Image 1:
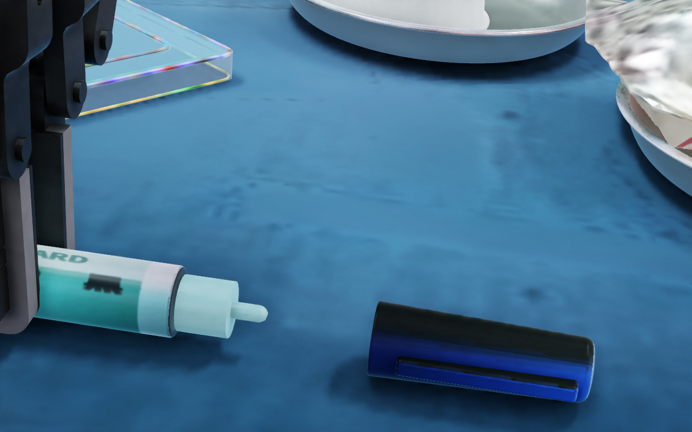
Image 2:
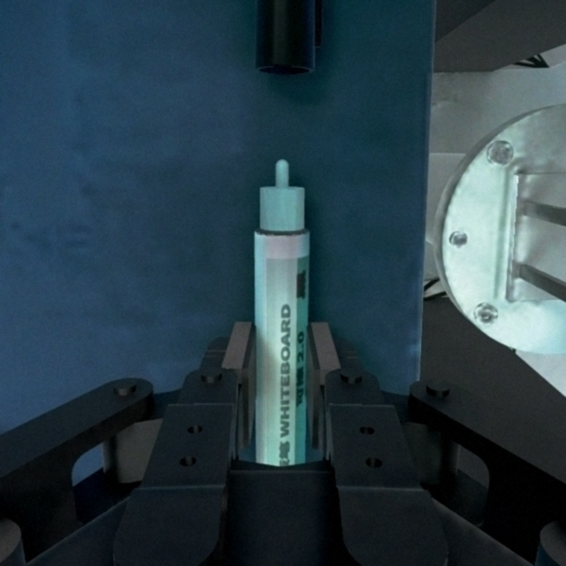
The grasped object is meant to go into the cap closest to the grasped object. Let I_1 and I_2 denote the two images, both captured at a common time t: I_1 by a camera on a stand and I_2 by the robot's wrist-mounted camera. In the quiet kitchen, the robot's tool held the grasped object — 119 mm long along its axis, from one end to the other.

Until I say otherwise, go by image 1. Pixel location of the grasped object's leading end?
[267, 315]
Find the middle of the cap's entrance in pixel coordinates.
[373, 337]
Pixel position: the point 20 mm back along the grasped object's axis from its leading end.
[177, 301]
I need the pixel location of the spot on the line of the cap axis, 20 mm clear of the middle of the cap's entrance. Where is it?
[282, 324]
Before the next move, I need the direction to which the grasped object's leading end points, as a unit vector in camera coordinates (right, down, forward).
[0.99, 0.14, -0.09]
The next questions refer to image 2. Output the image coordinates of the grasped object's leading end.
[282, 159]
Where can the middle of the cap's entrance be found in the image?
[284, 70]
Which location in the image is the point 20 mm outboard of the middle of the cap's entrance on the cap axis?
[283, 147]
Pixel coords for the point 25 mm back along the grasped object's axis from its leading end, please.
[282, 247]
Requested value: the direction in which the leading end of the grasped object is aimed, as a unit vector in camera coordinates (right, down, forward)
[0.00, -0.97, -0.25]
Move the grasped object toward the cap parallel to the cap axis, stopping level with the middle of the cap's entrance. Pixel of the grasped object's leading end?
[283, 69]
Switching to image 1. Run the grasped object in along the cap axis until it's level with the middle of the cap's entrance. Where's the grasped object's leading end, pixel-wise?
[374, 331]
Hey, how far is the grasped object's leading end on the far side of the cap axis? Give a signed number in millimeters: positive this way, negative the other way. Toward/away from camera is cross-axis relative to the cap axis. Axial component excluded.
-0.5
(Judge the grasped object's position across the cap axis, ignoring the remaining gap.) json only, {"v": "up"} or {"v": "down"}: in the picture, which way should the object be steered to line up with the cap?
{"v": "down"}
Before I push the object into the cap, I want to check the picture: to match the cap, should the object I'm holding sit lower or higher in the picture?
lower
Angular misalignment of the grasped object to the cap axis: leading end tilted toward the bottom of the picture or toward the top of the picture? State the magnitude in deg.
0°
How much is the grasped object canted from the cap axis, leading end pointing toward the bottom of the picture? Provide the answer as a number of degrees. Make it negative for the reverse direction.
0
